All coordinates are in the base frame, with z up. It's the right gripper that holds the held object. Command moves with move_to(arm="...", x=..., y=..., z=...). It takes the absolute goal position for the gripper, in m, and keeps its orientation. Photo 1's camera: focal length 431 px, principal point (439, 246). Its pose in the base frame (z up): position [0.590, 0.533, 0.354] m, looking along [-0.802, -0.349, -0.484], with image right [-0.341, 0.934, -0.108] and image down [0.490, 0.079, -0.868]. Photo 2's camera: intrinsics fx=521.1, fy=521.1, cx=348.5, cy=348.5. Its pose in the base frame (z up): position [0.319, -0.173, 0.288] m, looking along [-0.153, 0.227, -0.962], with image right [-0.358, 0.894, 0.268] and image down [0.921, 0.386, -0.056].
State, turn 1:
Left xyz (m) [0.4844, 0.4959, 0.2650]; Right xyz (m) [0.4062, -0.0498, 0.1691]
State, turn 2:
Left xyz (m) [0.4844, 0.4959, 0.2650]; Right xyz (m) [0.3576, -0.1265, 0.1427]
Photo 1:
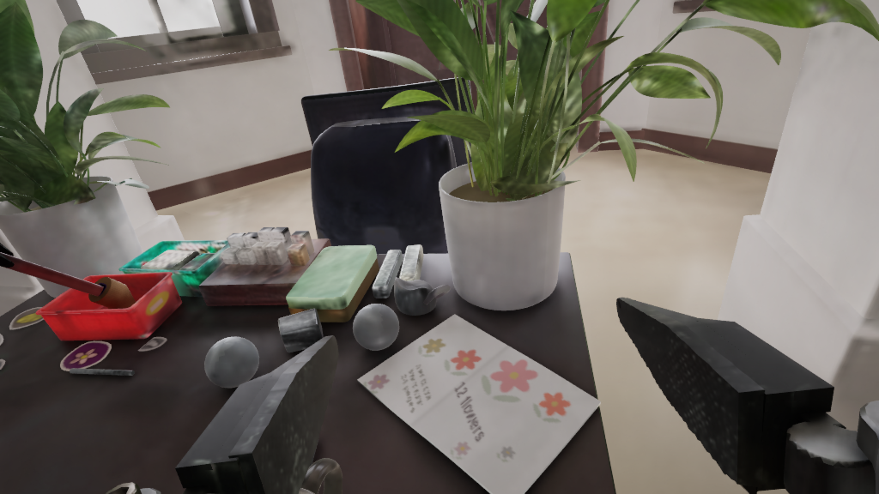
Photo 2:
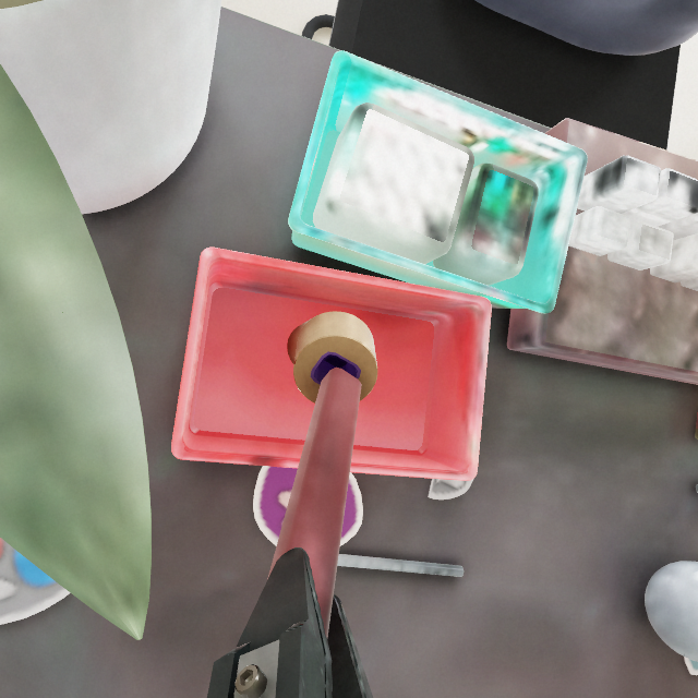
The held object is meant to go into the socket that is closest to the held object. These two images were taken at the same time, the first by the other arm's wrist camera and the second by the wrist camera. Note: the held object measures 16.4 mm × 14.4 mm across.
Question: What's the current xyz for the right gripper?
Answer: [0.3576, -0.1265, 0.1427]
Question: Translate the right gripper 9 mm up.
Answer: move_to(arm="right", x=0.3576, y=-0.1265, z=0.1517)
